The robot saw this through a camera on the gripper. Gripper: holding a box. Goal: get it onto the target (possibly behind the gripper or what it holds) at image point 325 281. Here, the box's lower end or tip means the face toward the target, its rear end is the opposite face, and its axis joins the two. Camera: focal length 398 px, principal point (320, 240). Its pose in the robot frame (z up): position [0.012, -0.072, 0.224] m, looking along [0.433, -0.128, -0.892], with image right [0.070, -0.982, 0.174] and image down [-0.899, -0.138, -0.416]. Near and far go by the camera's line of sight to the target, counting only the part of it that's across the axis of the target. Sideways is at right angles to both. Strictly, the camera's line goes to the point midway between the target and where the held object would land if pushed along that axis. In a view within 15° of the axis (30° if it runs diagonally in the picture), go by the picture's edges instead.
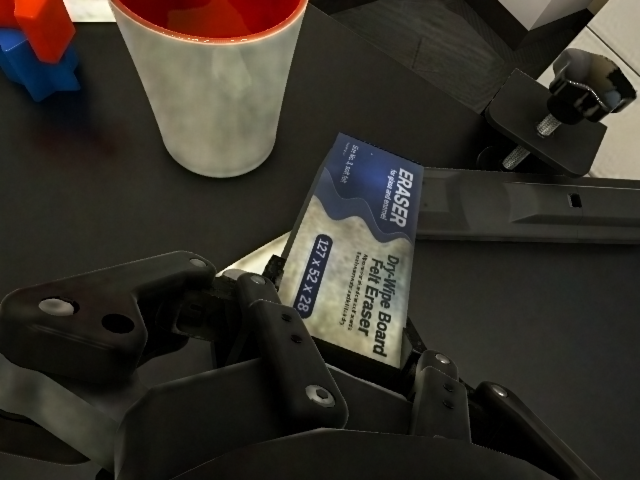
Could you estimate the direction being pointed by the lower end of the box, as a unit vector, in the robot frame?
[-0.26, 0.10, -0.96]
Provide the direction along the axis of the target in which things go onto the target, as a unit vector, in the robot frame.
[0.00, 0.00, -1.00]
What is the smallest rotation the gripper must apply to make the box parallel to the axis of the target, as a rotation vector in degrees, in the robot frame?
[-6, -15, 0]
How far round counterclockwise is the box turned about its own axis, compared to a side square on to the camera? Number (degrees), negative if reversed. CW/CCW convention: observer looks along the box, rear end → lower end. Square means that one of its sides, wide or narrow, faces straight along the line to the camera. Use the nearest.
9
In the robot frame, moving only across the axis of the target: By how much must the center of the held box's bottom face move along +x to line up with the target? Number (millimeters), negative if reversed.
-0.4
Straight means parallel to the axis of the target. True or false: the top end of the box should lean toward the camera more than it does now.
True
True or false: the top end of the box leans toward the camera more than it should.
False
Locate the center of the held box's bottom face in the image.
(338, 259)
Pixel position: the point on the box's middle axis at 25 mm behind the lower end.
(355, 227)
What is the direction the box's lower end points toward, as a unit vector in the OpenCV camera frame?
[-0.29, 0.62, 0.73]
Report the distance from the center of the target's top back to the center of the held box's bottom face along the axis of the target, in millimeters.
33.1 mm
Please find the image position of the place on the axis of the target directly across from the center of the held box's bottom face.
(337, 260)
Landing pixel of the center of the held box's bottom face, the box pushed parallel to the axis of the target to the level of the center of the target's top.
(325, 281)
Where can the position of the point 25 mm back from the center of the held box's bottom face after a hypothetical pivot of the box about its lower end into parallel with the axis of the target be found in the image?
(350, 238)
